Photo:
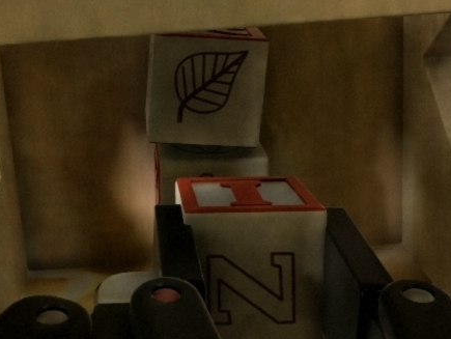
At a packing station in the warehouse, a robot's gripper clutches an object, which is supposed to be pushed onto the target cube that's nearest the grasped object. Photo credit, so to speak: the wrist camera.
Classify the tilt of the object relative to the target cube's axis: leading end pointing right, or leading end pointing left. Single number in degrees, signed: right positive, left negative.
-2
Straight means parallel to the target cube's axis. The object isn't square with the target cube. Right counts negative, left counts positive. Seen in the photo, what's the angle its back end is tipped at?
-2°
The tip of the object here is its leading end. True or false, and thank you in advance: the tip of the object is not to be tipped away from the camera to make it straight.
True
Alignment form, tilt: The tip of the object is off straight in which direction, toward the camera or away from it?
The tip is off straight by 7° away from the camera.
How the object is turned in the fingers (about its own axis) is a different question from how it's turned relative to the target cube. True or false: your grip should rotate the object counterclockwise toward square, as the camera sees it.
False
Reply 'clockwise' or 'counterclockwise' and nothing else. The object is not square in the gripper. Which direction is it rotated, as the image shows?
counterclockwise
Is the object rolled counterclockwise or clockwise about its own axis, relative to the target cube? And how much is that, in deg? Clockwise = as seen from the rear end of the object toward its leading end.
clockwise, 1 degree
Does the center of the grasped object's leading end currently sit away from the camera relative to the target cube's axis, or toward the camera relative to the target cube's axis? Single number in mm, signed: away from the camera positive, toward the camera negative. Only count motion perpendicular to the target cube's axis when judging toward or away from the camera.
-2.0
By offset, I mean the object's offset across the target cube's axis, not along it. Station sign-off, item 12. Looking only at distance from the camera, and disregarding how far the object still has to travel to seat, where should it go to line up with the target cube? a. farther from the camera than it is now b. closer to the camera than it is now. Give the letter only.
a
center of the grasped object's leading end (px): (235, 237)
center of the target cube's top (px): (214, 210)
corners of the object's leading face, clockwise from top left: (175, 176), (296, 174), (294, 296), (176, 299)
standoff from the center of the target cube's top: 23.2 mm
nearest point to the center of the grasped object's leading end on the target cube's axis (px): (223, 248)
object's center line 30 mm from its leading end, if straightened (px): (254, 300)
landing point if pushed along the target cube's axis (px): (224, 200)
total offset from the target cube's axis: 4.1 mm
